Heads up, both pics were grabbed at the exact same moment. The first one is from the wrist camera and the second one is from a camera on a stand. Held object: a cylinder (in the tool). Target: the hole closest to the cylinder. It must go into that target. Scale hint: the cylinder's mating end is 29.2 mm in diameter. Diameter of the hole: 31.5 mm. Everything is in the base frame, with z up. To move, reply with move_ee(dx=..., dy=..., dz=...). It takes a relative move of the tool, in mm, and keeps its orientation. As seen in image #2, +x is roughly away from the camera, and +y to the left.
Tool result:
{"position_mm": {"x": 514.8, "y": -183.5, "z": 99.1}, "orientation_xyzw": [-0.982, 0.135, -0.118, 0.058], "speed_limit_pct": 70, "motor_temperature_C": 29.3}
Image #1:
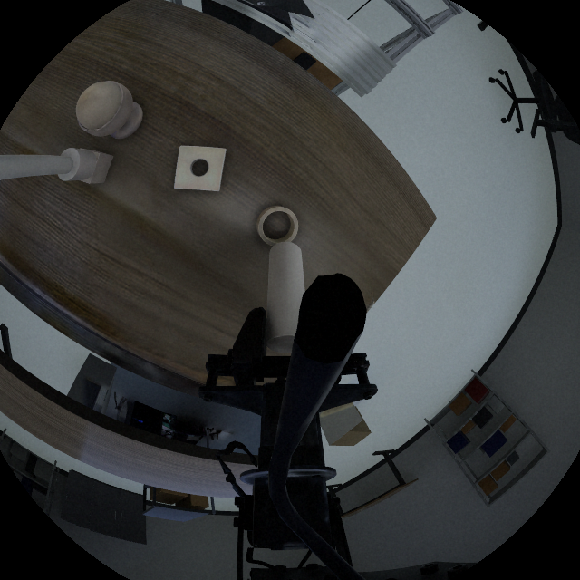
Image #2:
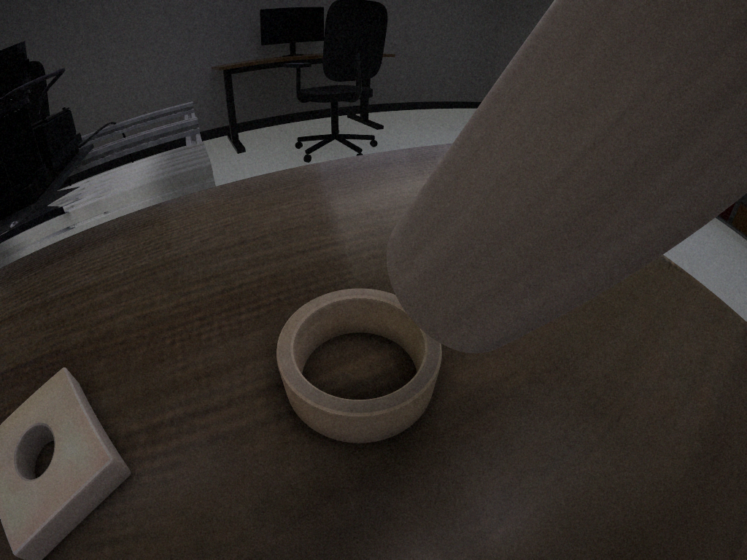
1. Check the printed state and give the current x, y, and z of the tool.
{"x": 514.8, "y": -183.5, "z": 99.1}

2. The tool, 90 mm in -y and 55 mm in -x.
move_ee(dx=-55.0, dy=-90.0, dz=0.0)

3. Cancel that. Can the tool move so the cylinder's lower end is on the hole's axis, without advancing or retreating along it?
move_ee(dx=5.1, dy=19.4, dz=0.0)

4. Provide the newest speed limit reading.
70%
